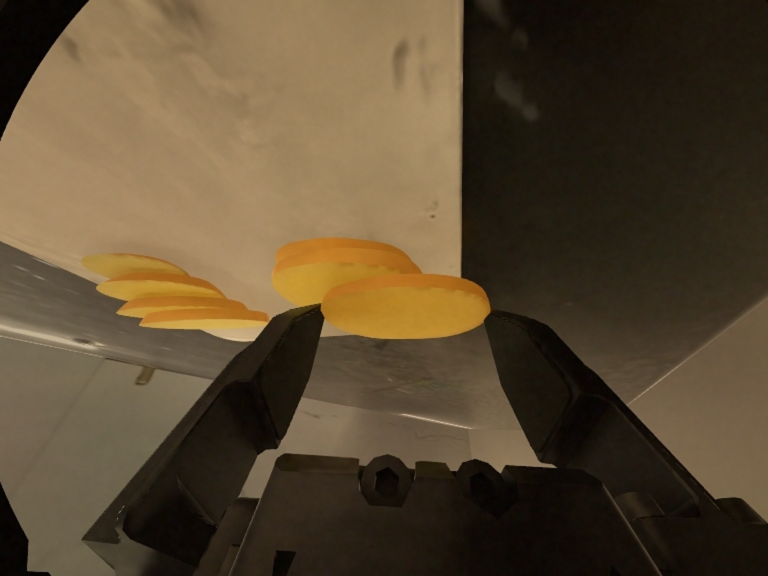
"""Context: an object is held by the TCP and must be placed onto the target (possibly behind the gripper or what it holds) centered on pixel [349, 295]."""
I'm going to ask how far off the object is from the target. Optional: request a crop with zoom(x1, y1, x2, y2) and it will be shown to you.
zoom(230, 120, 630, 520)
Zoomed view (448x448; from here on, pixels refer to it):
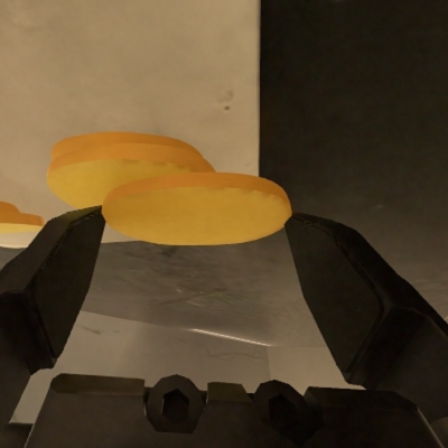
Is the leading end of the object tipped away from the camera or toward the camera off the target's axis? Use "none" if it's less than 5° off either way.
none
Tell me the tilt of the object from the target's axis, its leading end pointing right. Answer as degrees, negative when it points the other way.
-1
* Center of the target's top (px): (134, 196)
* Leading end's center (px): (194, 209)
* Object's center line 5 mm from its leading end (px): (194, 220)
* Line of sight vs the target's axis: 60°
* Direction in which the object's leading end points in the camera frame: [0.03, -0.84, 0.54]
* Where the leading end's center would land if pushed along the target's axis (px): (194, 198)
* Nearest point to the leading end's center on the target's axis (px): (132, 207)
